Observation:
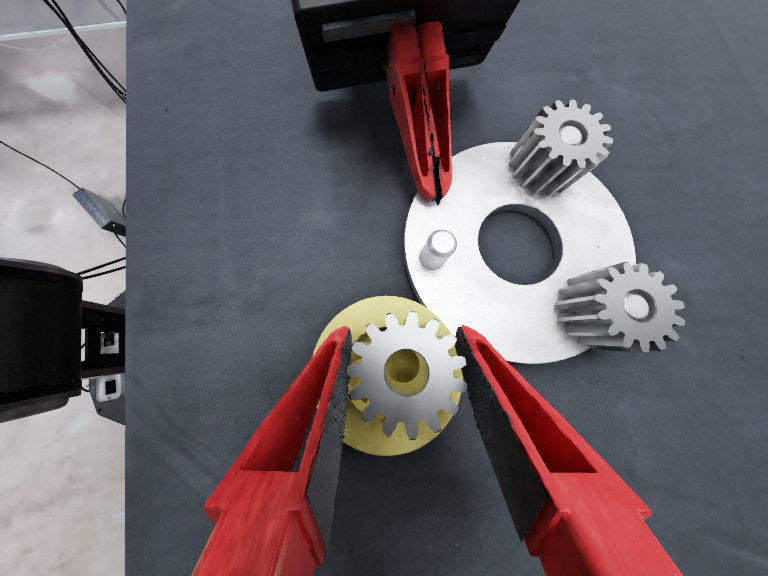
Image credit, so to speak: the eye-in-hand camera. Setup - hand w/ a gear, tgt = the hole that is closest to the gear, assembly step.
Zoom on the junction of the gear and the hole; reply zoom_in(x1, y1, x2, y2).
zoom_in(270, 260, 490, 480)
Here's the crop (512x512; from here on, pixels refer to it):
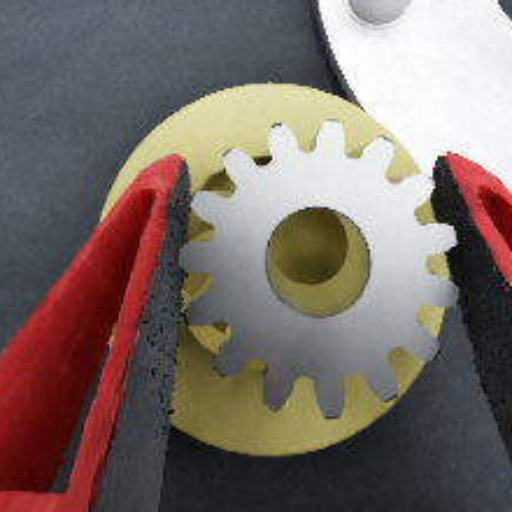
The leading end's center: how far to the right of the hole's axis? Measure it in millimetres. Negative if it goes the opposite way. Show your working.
Leading end at (308, 243), hole at (272, 259)
Gap along the axis ≈ 9.2 mm
Pushed straight in, it lands at (304, 237)
Its miss has a component of 32.4 px to the right
Scale that way ≈ 4.82 px/mm
Offset = 32.4 / 4.82 = 6.7 mm
Answer: 6.7
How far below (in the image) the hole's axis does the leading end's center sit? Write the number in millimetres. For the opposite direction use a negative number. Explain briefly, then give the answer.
Leading end at (308, 243), hole at (272, 259)
Gap along the axis ≈ 9.2 mm
Pushed straight in, it lands at (304, 237)
Its miss has a component of 21.7 px toward the top of the picture
Scale that way ≈ 5.03 px/mm
Offset = 21.7 / 5.03 = 4.3 mm
Answer: -4.3
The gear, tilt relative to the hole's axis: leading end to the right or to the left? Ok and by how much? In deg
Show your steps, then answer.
Leading end at (308, 243)
20 mm back along its center line: (315, 256)
If it were straight, that would be at (321, 260)
The difference has a component of 5.6 px to the left
At about 6.35 px/mm, that's 5.6 / 6.35 = 0.9 mm
Its back end leans asin(0.9 / 20) = 3° that way, so its leading end points to the right
Answer: right, 3°
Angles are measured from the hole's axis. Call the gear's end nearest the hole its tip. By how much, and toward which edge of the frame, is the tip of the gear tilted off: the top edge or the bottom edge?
2° toward the bottom edge
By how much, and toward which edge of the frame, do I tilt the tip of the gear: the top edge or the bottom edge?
2° toward the top edge
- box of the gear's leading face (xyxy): [200, 133, 418, 362]
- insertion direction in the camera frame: [-0.02, 0.18, 0.98]
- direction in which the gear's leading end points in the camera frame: [0.02, 0.21, 0.98]
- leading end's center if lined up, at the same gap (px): (273, 267)
